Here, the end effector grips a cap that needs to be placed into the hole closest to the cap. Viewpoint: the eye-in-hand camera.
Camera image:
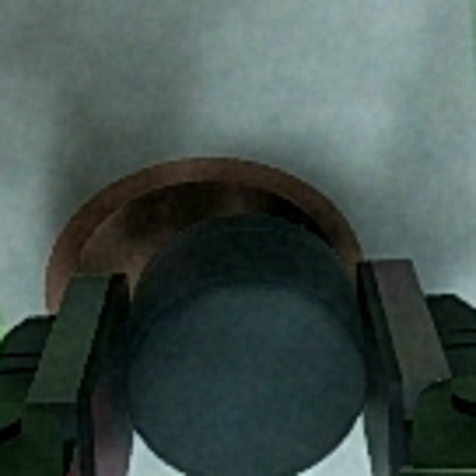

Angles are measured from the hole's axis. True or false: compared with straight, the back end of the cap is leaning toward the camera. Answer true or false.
true

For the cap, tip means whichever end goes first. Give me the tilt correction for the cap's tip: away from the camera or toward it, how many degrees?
Toward the camera, 7°

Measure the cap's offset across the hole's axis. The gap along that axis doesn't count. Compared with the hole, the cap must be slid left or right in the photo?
Left

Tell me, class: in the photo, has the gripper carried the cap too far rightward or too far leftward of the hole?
It has carried it too far rightward.

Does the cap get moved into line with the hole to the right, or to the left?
left
